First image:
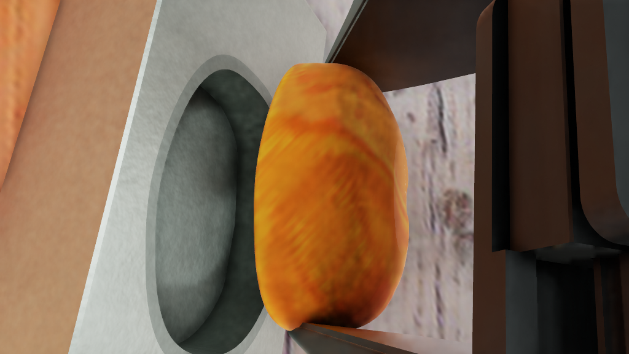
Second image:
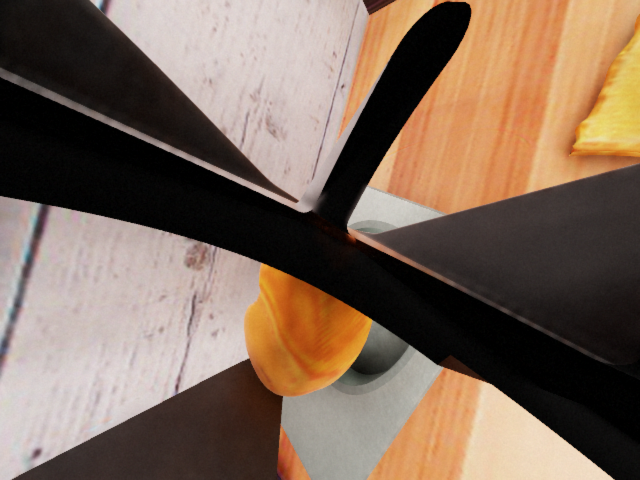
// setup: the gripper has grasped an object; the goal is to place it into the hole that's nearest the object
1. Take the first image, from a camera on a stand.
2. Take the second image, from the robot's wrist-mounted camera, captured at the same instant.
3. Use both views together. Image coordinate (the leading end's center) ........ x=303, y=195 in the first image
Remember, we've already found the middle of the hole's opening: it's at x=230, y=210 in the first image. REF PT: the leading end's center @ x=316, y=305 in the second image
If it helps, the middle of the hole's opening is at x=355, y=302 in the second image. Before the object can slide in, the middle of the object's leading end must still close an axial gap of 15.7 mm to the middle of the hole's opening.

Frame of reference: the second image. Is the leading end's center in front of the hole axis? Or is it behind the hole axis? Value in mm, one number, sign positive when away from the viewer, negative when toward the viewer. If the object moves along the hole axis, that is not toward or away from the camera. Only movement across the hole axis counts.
9
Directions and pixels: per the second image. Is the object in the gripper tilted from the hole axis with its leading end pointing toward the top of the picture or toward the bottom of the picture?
up
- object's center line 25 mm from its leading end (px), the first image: x=402, y=194
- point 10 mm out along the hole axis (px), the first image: x=265, y=211
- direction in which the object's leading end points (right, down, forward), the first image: [-0.91, 0.03, 0.42]
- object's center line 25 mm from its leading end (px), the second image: x=267, y=312
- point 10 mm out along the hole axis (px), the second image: x=343, y=303
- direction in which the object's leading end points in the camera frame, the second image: [0.61, 0.16, 0.77]
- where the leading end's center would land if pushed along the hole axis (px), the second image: x=338, y=304
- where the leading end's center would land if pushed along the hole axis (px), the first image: x=249, y=194
